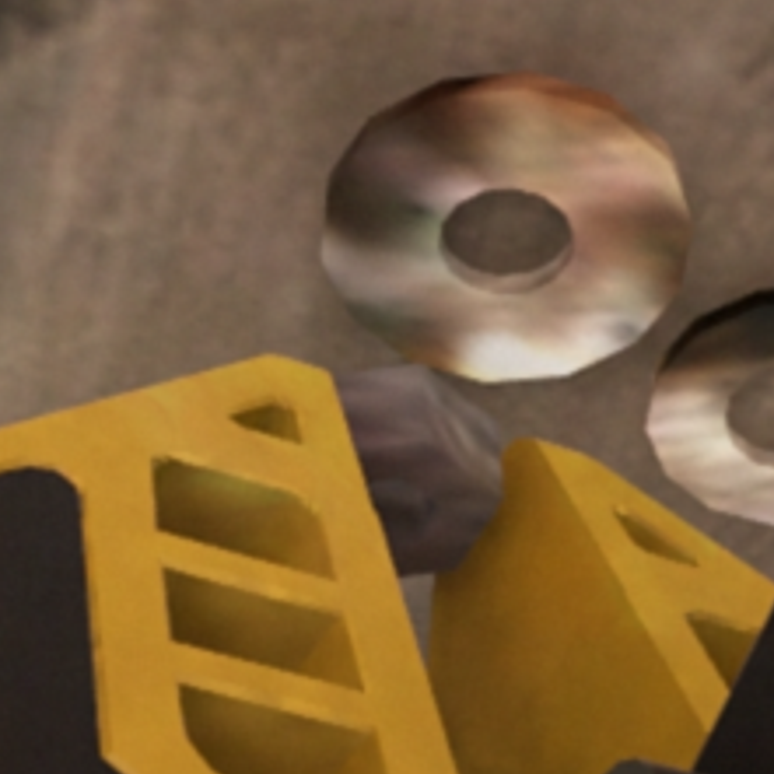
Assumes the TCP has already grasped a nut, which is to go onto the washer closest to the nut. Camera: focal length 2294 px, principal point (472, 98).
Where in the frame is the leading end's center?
(377, 438)
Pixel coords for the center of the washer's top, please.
(506, 242)
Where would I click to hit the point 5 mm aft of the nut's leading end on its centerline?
(379, 494)
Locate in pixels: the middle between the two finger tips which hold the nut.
(383, 445)
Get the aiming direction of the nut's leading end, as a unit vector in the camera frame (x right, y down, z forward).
[-0.05, -0.68, 0.74]
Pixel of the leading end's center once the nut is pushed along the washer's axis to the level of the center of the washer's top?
(385, 251)
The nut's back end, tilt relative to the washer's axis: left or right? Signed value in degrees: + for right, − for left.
3
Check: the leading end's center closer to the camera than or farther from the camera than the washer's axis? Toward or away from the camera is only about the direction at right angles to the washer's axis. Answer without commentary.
farther
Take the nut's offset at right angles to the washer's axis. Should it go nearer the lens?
Yes
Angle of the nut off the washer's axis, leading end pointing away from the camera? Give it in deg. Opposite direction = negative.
-6
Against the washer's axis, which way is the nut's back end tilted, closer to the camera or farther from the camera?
farther
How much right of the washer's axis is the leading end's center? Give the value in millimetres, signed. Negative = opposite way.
-10
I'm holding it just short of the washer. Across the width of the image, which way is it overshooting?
To the left.
